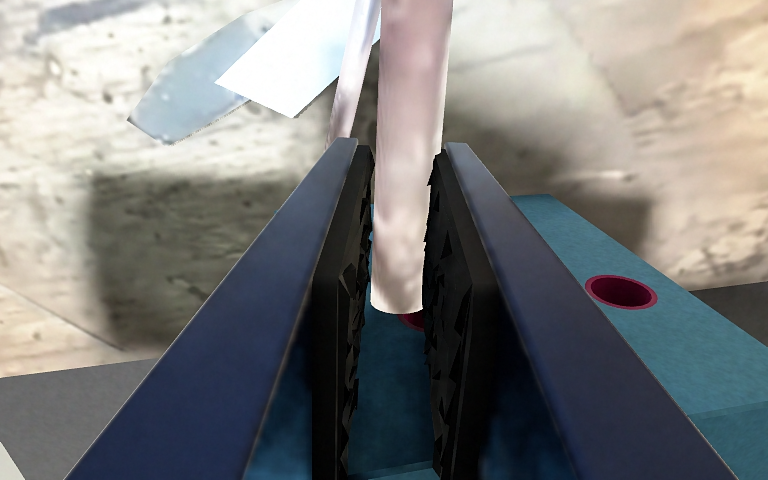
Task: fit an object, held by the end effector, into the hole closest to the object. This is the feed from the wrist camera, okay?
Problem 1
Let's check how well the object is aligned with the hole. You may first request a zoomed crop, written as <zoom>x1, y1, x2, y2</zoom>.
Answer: <zoom>250, 60, 570, 380</zoom>
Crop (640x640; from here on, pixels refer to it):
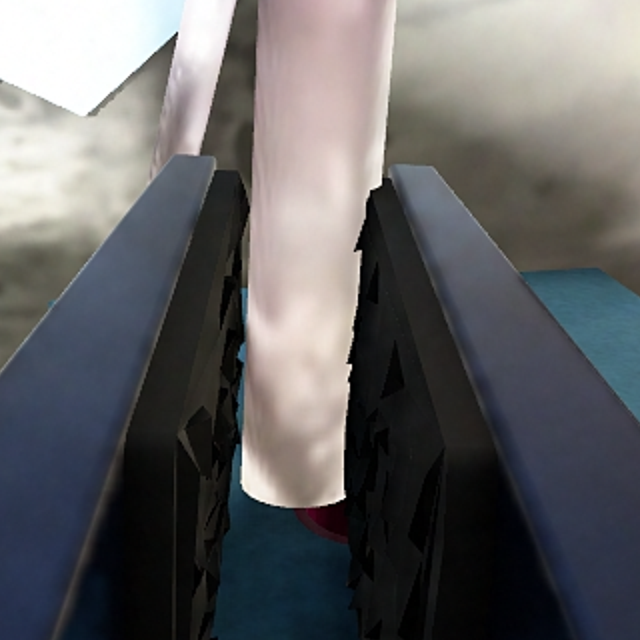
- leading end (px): [298, 482]
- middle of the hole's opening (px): [368, 504]
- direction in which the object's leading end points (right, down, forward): [-0.04, 0.93, 0.37]
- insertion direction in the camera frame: [-0.03, 0.90, 0.44]
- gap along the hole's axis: 2.4 mm
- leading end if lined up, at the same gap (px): [371, 482]
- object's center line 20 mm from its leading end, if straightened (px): [310, 271]
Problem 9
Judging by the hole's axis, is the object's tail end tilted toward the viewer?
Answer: no
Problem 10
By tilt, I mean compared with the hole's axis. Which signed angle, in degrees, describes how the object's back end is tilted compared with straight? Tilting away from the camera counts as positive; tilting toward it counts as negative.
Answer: +4°
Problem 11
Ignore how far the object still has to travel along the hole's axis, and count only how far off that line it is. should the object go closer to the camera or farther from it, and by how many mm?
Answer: farther from the camera, 0.9 mm
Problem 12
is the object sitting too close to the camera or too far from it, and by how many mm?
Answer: too close to the camera, 0.9 mm
